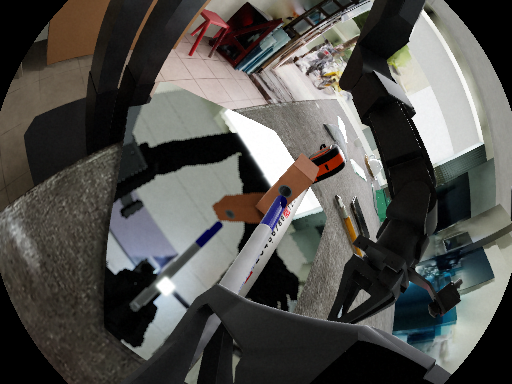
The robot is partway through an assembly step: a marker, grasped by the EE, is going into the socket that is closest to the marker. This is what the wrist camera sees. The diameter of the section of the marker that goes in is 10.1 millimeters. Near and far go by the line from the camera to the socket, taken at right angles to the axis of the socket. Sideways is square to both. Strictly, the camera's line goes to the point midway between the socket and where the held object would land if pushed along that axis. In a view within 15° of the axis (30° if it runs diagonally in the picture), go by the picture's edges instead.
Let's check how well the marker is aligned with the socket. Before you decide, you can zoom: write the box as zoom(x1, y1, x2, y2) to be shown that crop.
zoom(230, 160, 330, 260)
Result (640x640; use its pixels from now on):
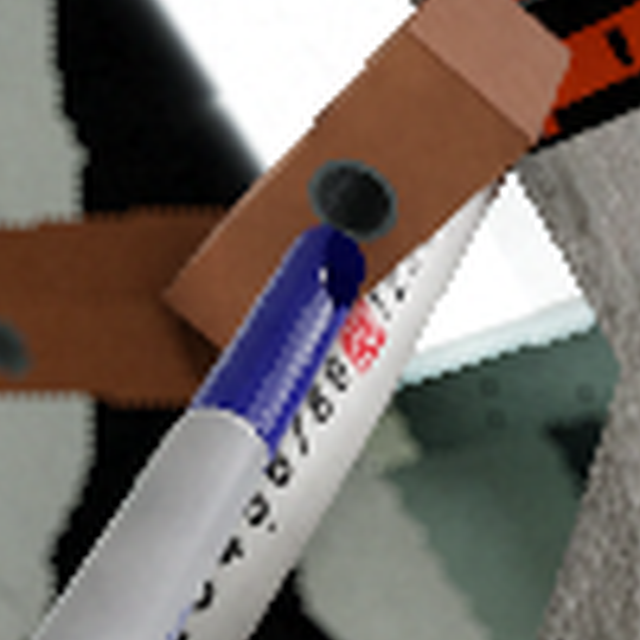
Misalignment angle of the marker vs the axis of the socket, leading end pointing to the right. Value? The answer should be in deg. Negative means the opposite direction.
-2
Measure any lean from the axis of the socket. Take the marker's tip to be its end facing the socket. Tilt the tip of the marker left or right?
Right
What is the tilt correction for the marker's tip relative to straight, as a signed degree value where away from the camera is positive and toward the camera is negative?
-6°
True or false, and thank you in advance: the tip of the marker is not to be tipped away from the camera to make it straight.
True
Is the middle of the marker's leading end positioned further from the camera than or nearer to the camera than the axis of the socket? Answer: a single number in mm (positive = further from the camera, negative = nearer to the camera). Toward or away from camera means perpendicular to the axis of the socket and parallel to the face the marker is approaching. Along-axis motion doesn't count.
-3.5
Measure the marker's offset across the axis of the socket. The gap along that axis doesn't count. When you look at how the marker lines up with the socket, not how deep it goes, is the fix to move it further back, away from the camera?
Yes
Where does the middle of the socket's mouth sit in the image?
(352, 200)
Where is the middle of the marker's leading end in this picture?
(329, 260)
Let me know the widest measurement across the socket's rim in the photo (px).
78
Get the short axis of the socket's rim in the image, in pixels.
62
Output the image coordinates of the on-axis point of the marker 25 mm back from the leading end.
(266, 372)
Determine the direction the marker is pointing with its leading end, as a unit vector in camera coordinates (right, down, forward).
[0.39, -0.45, 0.80]
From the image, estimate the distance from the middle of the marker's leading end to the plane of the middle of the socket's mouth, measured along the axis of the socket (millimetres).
17.6
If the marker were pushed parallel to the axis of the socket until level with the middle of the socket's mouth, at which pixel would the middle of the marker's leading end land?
(374, 190)
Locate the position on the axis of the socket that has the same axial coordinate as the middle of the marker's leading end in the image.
(307, 270)
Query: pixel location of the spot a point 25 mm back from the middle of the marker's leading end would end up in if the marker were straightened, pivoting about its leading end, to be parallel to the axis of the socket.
(250, 383)
